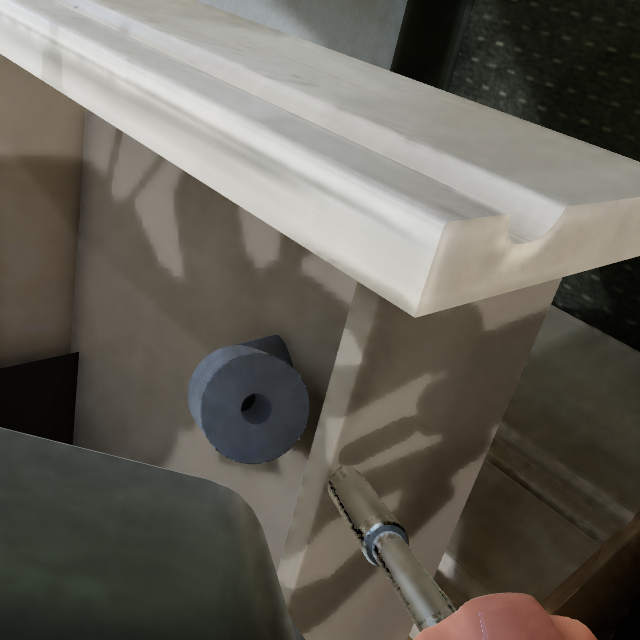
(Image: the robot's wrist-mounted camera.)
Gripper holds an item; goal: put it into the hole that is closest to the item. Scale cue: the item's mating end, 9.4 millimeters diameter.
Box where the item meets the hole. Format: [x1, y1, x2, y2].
[210, 370, 400, 560]
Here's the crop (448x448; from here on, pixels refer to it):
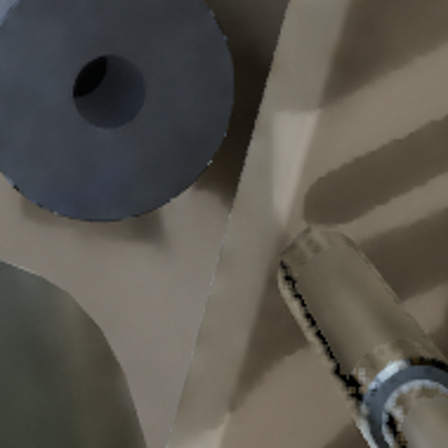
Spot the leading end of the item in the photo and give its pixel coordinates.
(298, 238)
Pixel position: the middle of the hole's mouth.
(109, 91)
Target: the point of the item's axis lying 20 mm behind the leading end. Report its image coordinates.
(341, 302)
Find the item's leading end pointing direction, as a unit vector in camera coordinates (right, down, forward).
[-0.19, -0.10, 0.98]
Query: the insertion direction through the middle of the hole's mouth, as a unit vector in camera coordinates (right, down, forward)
[-0.30, -0.04, 0.95]
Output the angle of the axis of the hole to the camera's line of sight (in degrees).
15
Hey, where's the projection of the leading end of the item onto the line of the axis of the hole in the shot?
(299, 239)
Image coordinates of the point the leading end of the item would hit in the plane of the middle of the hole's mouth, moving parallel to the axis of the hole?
(108, 91)
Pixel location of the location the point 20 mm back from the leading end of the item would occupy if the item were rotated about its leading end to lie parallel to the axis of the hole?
(363, 289)
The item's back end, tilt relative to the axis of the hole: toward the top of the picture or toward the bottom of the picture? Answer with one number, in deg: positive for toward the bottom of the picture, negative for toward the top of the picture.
3
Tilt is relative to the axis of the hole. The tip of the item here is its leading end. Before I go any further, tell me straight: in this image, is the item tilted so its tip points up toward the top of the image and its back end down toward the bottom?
Yes
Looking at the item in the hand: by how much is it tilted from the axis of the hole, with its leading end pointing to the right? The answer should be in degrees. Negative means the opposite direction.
6
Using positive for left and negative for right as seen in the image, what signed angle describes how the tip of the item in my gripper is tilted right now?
-6°
